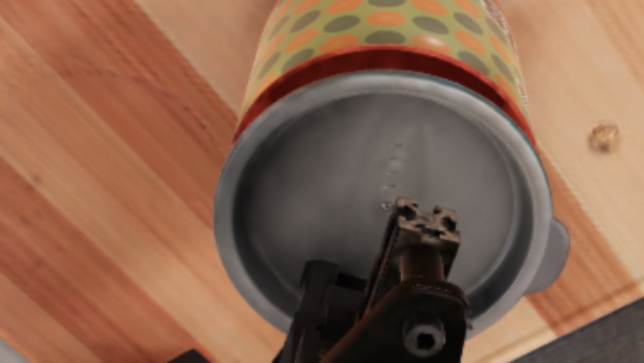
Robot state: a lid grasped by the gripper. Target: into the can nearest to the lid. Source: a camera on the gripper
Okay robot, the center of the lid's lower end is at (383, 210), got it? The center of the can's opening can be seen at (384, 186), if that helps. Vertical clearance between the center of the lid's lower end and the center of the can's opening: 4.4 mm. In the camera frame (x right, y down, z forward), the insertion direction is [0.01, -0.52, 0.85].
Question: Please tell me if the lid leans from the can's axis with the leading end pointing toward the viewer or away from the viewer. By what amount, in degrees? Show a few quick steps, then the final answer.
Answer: If it were straight, the lid would be seen about 35° from end-on
It's seen about 32° from end-on
Its back end leans 35 - 32 = 3° toward the viewer, so its leading end points away from the viewer
So: 3° away
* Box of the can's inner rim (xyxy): [233, 51, 536, 301]
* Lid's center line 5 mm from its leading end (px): (383, 223)
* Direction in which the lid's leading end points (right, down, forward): [-0.01, -0.47, 0.88]
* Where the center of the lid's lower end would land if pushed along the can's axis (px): (383, 197)
